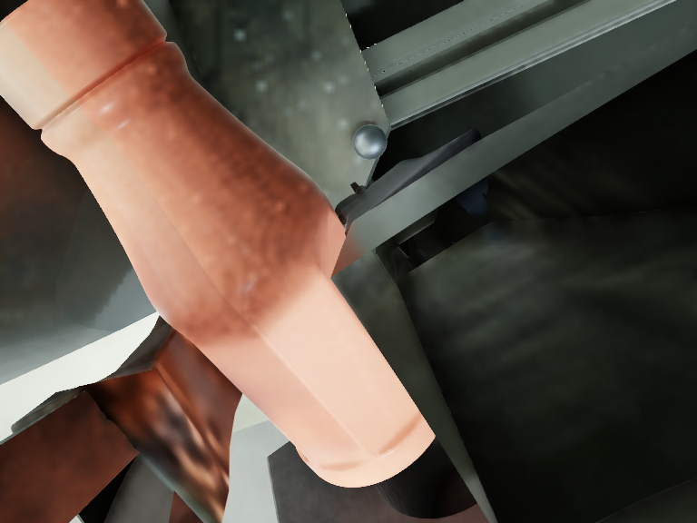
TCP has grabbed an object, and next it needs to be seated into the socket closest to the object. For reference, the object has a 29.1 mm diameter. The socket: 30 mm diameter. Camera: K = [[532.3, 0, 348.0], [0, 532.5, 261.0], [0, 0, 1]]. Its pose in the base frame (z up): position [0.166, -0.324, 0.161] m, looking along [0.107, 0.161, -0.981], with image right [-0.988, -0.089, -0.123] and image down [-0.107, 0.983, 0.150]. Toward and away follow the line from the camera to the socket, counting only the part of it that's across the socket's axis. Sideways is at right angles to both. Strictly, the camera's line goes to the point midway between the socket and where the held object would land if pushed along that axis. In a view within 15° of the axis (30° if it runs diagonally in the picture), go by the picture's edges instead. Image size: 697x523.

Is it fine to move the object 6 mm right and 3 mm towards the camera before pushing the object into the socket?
Yes. It's already straight, so go ahead.
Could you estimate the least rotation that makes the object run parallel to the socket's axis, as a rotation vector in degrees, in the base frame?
[0, 0, 0]
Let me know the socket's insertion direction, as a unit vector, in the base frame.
[-0.55, 0.74, -0.39]
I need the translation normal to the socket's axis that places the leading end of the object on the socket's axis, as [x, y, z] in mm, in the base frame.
[-5.5, -3.7, 0.7]
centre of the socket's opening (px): (441, 437)
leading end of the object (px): (379, 413)
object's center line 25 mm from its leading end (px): (298, 317)
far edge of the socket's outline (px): (405, 395)
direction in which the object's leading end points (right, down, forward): [0.53, 0.72, 0.45]
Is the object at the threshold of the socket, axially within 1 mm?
no
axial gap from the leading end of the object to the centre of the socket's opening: 11 mm
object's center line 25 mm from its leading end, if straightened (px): (298, 317)
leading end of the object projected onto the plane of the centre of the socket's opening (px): (409, 450)
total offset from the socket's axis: 7 mm
